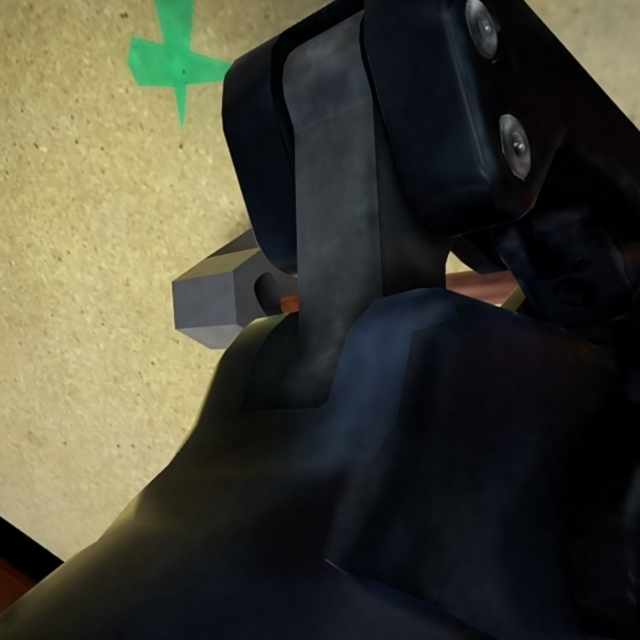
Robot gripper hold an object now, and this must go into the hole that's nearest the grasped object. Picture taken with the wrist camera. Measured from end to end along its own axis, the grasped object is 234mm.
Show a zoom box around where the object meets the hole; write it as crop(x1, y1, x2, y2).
crop(190, 240, 330, 380)
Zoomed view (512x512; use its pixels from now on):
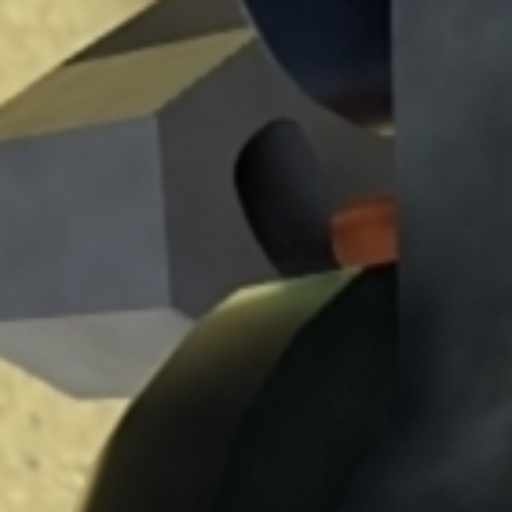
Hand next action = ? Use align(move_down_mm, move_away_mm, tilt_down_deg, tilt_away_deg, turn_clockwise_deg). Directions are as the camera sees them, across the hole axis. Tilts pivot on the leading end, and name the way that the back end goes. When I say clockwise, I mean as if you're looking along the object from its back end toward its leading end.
align(-5.5, -4.3, 0, 6, 0)
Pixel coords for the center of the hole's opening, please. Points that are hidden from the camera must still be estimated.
[291, 206]
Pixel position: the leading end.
[345, 254]
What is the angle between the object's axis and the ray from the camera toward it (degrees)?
35 degrees
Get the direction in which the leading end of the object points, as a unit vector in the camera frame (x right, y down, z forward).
[-0.62, 0.05, 0.78]
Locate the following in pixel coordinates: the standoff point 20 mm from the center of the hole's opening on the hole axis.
[424, 190]
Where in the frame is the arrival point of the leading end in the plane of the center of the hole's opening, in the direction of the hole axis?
[329, 256]
